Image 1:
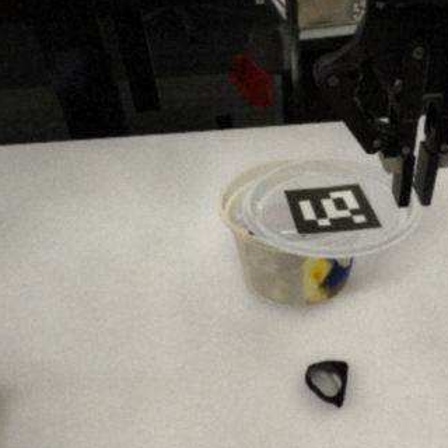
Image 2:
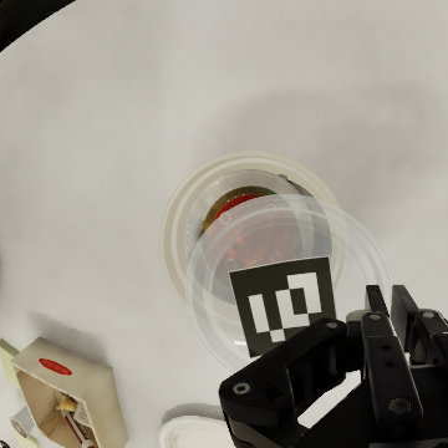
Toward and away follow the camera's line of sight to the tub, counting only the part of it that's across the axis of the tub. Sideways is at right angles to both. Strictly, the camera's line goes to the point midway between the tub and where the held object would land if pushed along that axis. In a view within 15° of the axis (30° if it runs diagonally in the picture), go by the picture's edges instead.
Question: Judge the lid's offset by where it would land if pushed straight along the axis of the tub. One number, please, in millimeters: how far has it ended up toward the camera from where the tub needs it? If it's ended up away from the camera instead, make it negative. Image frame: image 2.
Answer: -13.3 mm

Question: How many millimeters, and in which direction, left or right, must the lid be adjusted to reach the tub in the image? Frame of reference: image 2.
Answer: 32.6 mm, left

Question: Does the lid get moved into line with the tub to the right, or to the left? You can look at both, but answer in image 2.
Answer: left
